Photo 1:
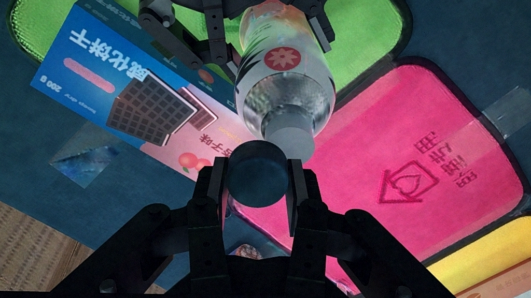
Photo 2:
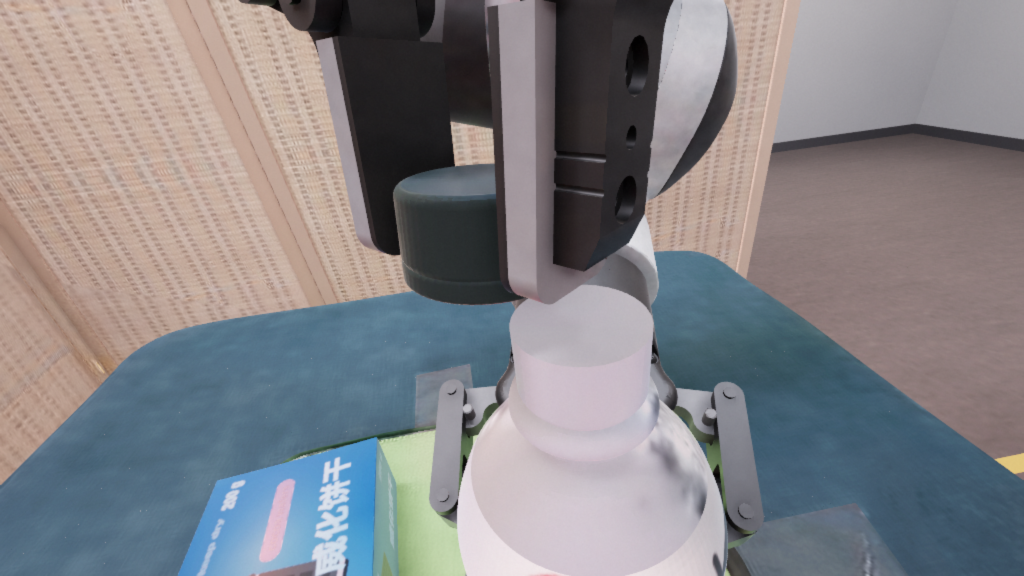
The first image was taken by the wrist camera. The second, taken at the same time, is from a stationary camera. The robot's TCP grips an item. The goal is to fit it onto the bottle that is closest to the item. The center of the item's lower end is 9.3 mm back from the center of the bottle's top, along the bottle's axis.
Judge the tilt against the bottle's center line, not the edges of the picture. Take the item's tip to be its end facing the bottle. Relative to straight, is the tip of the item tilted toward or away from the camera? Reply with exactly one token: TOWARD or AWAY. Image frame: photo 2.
TOWARD
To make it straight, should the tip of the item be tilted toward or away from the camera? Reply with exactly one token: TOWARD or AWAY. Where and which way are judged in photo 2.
AWAY
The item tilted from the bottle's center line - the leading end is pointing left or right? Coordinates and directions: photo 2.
left
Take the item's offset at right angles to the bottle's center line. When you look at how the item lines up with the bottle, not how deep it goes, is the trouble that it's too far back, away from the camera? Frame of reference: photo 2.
Yes
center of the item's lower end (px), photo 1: (257, 165)
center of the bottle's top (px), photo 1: (290, 148)
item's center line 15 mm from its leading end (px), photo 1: (257, 181)
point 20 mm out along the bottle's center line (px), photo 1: (292, 171)
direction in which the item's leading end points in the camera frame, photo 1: [-0.01, -0.50, 0.87]
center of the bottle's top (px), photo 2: (579, 319)
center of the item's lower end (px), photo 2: (487, 268)
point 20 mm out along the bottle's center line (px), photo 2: (576, 220)
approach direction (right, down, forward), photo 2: [0.10, 0.87, 0.49]
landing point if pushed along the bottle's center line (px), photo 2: (493, 308)
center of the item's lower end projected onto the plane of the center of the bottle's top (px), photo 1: (257, 155)
